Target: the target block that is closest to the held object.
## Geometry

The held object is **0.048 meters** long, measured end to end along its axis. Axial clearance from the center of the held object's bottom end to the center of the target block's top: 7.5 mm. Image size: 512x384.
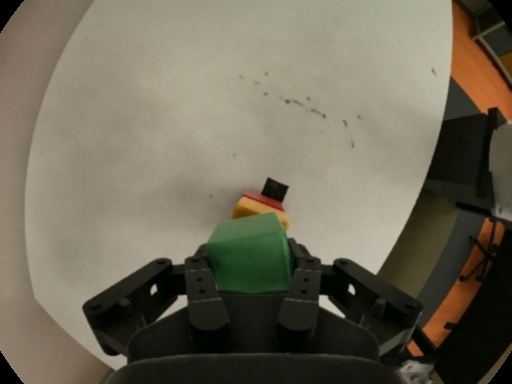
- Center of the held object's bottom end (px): (251, 244)
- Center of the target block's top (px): (252, 240)
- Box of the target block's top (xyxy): [218, 204, 289, 272]
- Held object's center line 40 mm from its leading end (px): (252, 268)
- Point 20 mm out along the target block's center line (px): (251, 249)
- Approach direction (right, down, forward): [0.05, -0.13, 0.99]
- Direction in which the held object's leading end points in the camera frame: [-0.03, -0.15, 0.99]
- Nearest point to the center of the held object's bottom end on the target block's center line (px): (252, 243)
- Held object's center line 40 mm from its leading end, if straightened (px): (247, 267)
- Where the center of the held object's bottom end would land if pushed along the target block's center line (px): (252, 240)
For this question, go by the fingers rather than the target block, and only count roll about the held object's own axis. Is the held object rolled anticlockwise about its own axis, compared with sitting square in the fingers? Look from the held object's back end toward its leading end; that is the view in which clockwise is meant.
Yes
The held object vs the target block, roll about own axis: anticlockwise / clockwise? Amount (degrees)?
Anticlockwise, 32°
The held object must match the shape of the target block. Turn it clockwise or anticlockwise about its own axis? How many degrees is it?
Clockwise, 32°
